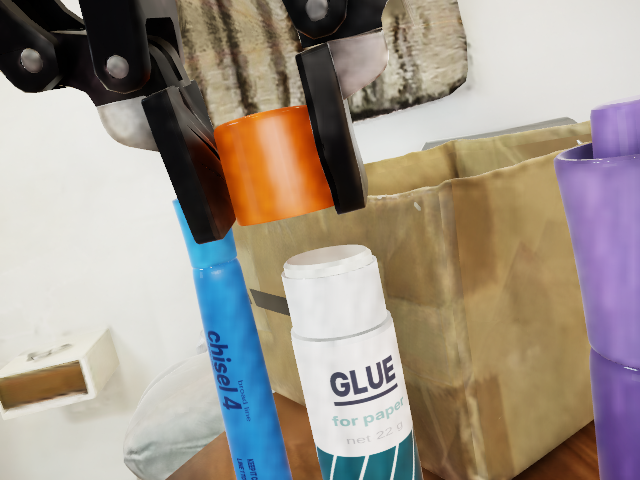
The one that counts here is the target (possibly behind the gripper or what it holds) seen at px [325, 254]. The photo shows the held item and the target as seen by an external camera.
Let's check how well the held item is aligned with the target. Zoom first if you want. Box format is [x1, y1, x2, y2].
[140, 30, 410, 300]
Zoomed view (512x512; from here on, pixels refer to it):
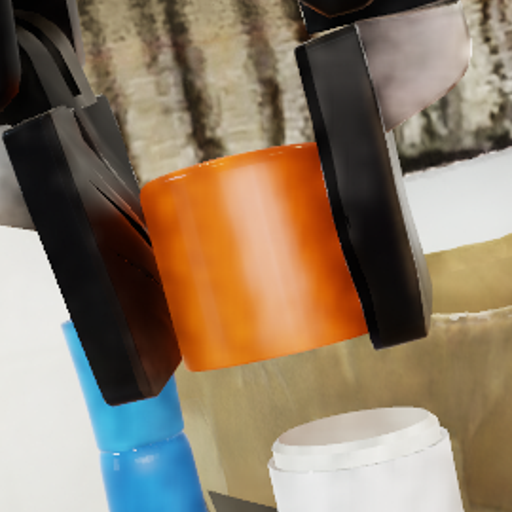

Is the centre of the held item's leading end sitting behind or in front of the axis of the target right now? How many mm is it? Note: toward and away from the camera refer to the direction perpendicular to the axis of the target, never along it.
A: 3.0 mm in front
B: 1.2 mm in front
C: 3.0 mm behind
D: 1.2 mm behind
C

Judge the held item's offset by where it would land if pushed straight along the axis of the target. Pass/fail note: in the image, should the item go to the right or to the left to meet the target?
To the right

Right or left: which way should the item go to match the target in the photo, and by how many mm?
Right, 6.8 mm

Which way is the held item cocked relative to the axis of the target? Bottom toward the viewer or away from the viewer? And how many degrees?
Toward, 2°

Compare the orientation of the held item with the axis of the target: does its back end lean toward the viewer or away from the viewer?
Away

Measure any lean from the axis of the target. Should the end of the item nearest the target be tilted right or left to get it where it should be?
left

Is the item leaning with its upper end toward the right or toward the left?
Its upper end is leaning toward the left.
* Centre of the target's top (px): [351, 424]
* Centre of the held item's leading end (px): [284, 348]
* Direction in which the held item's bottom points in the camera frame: [0.22, 0.97, 0.13]
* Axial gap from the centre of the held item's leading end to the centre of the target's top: 11.7 mm
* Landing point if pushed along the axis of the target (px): [302, 430]
